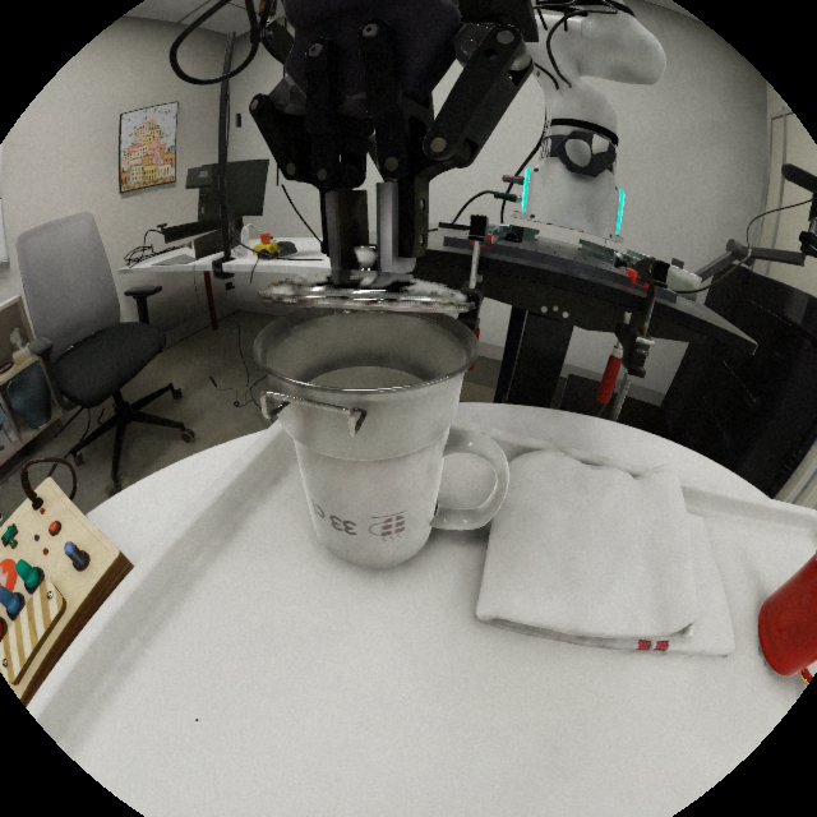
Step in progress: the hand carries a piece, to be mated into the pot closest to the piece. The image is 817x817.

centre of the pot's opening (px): [366, 331]
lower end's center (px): [364, 300]
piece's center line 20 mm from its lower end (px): [367, 254]
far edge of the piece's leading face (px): [363, 295]
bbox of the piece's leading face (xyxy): [259, 294, 469, 313]
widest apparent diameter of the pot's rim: 216 px
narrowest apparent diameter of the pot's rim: 87 px
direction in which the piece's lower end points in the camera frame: [-0.09, 0.93, 0.37]
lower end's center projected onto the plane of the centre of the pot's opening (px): [364, 331]
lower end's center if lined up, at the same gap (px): [366, 301]

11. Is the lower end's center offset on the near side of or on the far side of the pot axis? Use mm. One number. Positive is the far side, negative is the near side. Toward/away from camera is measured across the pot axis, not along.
0.4

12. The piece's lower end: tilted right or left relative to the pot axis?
left

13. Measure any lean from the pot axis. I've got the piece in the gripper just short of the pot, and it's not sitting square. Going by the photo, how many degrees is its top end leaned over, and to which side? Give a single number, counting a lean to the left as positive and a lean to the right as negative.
-3°

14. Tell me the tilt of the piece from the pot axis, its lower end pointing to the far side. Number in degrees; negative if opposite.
-13

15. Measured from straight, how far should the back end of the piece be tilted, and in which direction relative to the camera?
13°, toward the camera
